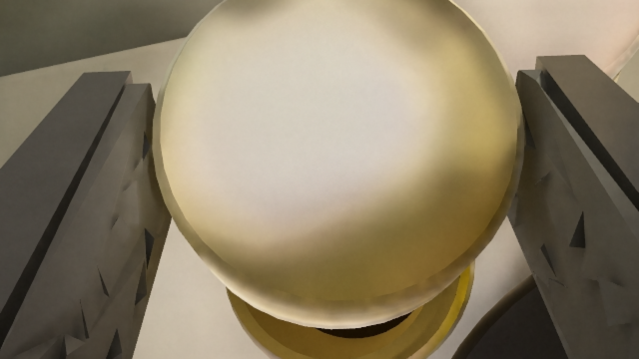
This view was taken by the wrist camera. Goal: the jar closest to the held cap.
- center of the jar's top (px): (332, 256)
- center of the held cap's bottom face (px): (335, 169)
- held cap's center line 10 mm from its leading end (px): (337, 138)
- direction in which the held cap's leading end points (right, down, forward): [0.01, 0.27, 0.96]
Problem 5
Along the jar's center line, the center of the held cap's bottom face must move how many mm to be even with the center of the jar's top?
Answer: Hard to tell when looking along the axis: about 7 to 18 mm. A look from the side would help.
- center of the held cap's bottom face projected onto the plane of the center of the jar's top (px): (347, 182)
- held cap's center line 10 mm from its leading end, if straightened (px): (322, 155)
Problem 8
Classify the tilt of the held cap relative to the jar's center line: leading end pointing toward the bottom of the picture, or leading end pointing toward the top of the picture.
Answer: down
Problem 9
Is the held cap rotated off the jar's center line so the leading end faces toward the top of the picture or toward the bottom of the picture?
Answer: down
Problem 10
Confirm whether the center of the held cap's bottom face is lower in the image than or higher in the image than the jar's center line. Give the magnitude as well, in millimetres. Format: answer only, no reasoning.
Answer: higher, 8.7 mm
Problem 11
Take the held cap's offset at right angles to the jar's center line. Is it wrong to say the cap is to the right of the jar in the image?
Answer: No
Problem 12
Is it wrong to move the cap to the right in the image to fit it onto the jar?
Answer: Yes
